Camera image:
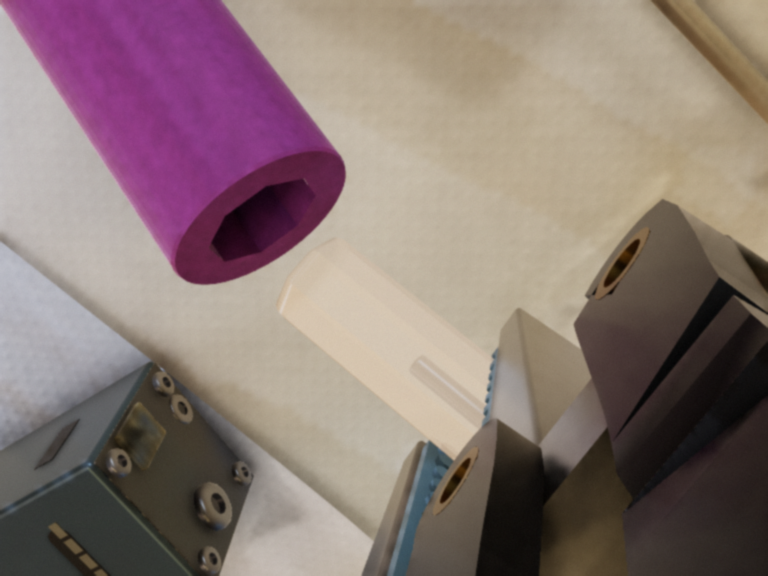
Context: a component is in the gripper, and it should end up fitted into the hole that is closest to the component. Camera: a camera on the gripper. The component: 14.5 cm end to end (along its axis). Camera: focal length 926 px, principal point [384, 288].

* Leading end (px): [306, 273]
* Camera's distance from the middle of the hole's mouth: 13.7 cm
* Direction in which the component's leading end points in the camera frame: [-0.75, -0.60, 0.25]
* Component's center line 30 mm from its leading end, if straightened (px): [418, 431]
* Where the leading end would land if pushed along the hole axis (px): [283, 241]

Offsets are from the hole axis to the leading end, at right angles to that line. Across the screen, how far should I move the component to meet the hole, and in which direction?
0.7 mm to the left

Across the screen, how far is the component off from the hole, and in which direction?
0.7 mm to the right

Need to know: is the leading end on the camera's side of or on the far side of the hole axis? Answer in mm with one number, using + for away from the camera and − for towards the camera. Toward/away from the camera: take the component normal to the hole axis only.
10.4

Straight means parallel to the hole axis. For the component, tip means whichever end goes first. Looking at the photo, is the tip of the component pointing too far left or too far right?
It's pointing too far left.

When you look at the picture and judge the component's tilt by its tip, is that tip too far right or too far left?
The tip is too far left.
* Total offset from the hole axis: 10.4 mm
